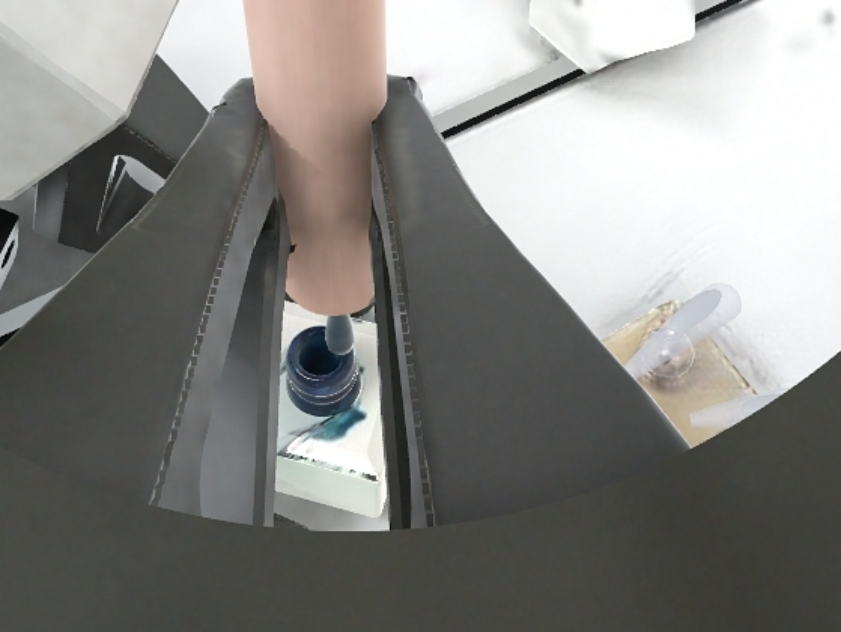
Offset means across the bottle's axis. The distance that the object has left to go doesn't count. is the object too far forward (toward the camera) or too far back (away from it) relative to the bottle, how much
too far forward, 0.9 mm
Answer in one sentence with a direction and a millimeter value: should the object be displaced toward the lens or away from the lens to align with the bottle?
It should be displaced 0.9 mm away from the lens.
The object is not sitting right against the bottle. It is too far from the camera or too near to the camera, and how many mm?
Too near to the camera, by 0.9 mm.
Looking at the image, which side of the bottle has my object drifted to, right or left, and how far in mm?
Right, 3.5 mm
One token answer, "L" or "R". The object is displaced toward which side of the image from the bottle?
R
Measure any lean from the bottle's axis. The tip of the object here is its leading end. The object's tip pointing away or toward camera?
toward
